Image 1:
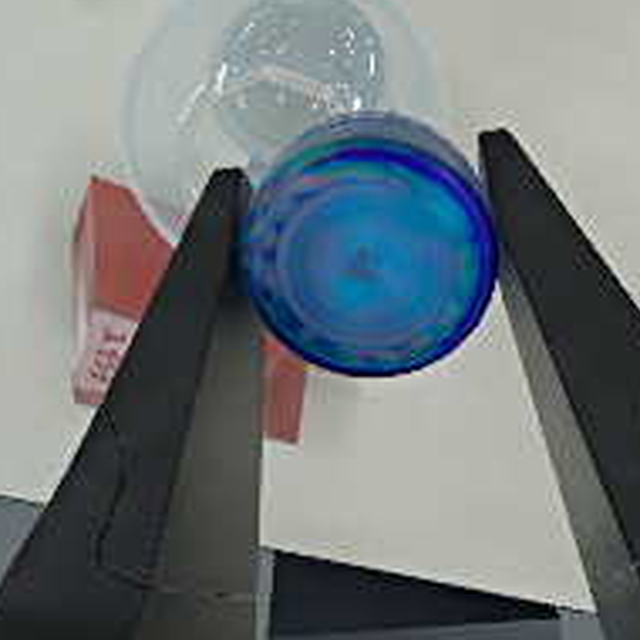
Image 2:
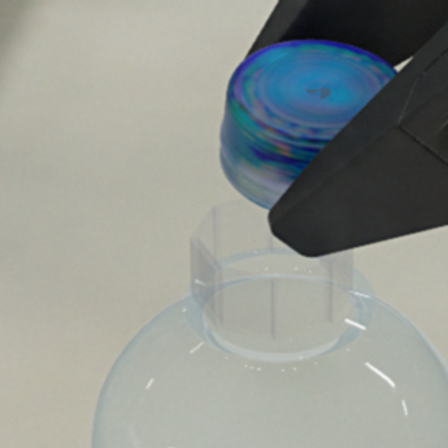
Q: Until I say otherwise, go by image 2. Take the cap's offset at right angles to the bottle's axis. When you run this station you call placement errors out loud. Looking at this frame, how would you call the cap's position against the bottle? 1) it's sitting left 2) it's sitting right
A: 2
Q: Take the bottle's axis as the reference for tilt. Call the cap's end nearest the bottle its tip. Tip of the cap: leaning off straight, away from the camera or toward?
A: Away
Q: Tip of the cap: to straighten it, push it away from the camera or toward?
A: Toward
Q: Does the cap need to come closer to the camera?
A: Yes.
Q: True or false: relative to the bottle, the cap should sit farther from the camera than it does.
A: False
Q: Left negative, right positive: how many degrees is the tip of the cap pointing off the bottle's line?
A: -4.9°
